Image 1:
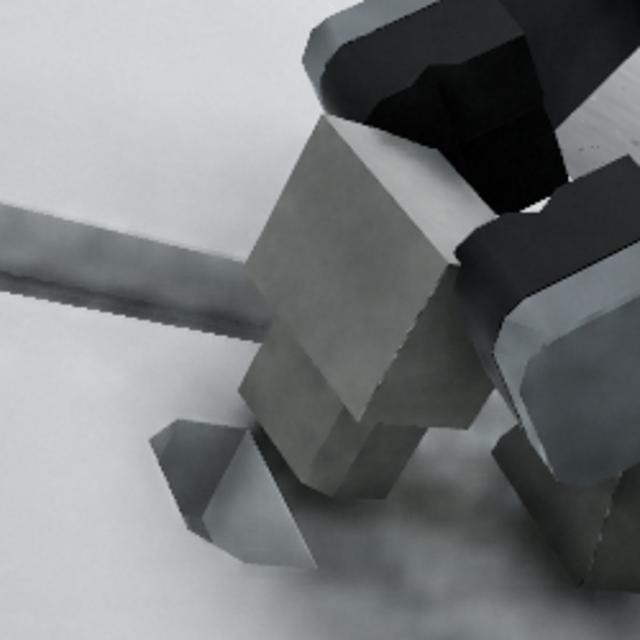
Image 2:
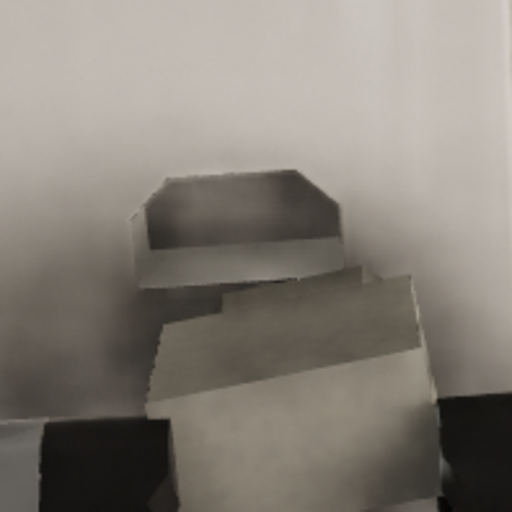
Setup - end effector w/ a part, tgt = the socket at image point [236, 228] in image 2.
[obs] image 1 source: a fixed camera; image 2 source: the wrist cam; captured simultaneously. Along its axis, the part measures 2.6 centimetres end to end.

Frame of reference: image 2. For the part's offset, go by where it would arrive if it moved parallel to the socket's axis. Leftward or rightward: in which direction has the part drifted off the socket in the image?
Rightward
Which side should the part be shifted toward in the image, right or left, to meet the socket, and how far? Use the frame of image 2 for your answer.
Left, 6.5 mm
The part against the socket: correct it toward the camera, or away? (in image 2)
toward the camera
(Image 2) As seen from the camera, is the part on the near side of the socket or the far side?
far
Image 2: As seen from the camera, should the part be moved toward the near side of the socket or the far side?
near
